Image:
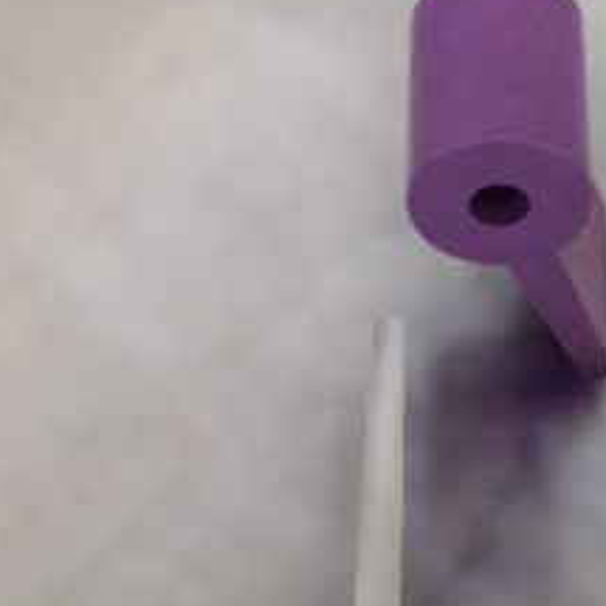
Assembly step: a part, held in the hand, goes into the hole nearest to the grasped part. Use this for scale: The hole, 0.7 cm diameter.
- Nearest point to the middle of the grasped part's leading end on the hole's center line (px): (500, 290)
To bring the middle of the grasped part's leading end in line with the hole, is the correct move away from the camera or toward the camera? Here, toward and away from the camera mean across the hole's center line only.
Toward
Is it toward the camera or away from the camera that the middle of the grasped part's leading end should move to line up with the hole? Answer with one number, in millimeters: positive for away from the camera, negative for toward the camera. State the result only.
-5.6
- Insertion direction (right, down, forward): [-0.03, -0.81, 0.59]
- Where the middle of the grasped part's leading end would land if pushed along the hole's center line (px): (391, 236)
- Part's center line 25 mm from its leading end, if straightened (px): (383, 507)
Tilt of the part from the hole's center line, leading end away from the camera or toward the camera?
Toward
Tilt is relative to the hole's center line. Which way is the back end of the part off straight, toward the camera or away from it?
Away from the camera, by 5.0°.
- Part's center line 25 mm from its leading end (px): (381, 517)
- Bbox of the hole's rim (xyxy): [468, 184, 530, 226]
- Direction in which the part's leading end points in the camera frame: [-0.02, -0.86, 0.51]
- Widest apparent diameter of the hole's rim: 62 px
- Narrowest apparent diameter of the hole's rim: 41 px
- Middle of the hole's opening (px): (499, 205)
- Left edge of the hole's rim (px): (468, 205)
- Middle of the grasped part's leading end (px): (388, 320)
